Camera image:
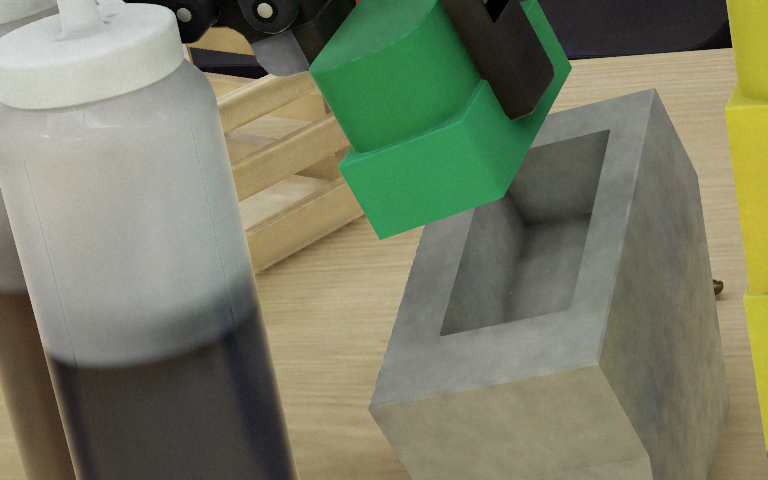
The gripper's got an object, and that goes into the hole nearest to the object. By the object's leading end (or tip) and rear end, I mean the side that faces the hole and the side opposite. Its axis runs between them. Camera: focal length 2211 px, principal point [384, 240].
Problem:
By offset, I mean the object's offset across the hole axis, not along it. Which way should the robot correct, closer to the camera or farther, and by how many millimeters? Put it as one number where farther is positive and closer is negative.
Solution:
+15.0 mm
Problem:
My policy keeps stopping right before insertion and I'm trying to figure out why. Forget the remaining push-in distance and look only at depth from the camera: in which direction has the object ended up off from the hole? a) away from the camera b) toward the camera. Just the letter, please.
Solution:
b
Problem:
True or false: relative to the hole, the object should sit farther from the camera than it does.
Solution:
True
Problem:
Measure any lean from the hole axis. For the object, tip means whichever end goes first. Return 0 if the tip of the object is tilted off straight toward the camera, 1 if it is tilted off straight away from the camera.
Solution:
0
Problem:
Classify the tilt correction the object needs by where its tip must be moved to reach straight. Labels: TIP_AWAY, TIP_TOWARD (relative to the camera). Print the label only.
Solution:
TIP_AWAY
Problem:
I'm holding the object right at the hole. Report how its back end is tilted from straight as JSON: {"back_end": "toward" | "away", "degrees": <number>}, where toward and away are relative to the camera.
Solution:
{"back_end": "away", "degrees": 13}
